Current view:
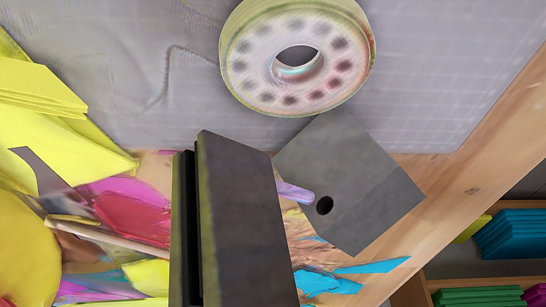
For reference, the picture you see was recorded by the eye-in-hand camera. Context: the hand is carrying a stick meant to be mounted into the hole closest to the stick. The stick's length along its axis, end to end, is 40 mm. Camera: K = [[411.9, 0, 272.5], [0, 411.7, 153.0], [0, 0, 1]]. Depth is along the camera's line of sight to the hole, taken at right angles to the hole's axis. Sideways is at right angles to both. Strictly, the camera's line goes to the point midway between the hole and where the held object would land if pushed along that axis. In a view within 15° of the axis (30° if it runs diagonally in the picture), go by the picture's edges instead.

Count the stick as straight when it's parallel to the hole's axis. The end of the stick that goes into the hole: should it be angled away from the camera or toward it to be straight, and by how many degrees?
Away from the camera, 5°
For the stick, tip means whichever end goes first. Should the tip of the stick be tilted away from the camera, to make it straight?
Yes
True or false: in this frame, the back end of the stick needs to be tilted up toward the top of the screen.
True
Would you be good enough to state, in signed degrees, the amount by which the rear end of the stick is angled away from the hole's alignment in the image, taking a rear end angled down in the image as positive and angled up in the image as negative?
+12°
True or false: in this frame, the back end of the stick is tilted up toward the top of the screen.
False
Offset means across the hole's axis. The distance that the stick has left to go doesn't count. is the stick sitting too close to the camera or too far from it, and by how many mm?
too far from the camera, 3 mm
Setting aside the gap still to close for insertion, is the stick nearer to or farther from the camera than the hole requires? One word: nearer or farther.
farther
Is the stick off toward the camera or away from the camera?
away from the camera
